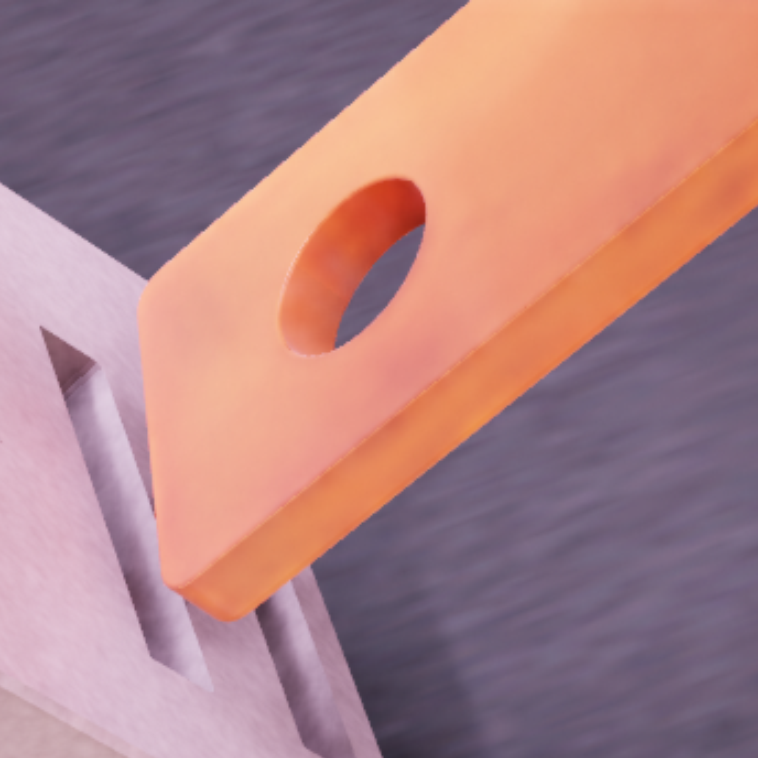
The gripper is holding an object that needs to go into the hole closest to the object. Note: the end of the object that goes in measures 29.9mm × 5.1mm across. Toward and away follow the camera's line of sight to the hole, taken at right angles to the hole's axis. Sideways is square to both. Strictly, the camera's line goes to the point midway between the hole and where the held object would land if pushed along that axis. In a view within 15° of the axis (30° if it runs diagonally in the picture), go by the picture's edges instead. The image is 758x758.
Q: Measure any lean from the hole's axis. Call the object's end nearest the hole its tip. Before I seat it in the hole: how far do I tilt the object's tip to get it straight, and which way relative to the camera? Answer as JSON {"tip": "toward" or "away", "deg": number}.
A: {"tip": "toward", "deg": 6}
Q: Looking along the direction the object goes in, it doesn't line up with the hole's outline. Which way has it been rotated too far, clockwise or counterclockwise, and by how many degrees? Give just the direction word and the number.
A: clockwise 9
